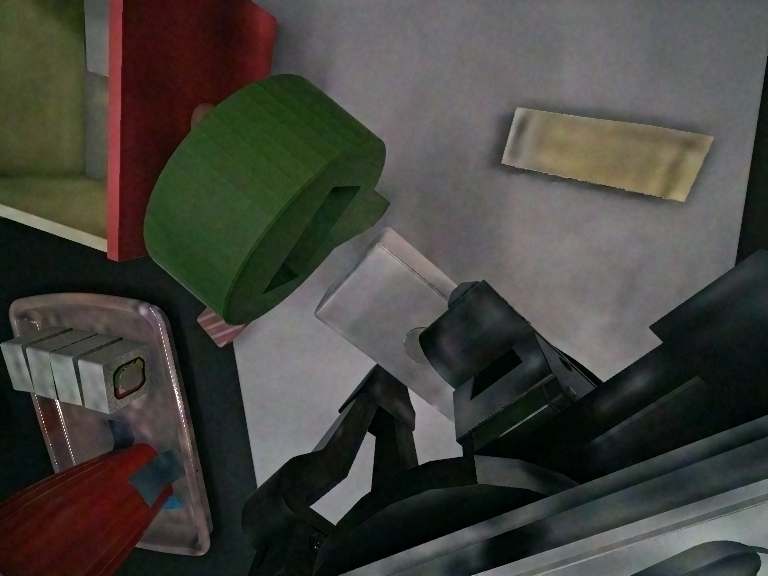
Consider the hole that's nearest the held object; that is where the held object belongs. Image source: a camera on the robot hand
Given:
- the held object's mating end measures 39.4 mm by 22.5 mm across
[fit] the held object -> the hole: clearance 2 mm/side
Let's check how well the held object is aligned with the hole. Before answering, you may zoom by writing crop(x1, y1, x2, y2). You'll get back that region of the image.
crop(180, 140, 460, 420)
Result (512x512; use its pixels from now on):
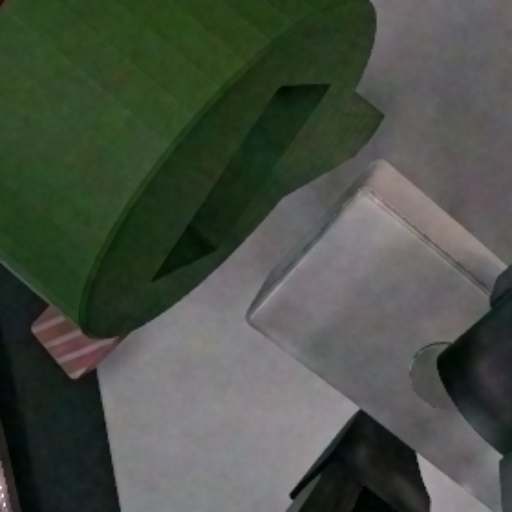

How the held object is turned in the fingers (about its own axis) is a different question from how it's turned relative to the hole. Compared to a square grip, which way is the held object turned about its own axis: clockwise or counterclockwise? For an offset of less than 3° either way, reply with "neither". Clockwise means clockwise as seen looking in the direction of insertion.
neither

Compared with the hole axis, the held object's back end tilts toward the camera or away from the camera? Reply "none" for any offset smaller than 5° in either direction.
Away

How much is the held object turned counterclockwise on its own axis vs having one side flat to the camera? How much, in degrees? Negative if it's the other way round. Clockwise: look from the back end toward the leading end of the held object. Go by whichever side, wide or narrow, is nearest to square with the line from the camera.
24

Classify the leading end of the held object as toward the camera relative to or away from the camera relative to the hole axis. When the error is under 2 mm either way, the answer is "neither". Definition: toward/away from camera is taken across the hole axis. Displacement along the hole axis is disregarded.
Away

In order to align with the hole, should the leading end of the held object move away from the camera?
No
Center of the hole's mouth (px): x=243, y=180
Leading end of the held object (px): x=309, y=234
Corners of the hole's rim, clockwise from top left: x=279, y=86, x=333, y=82, x=217, y=249, x=148, y=284
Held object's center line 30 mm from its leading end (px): x=417, y=323
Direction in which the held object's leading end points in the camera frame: [-0.76, -0.63, -0.19]
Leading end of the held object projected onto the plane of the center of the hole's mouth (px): x=259, y=192
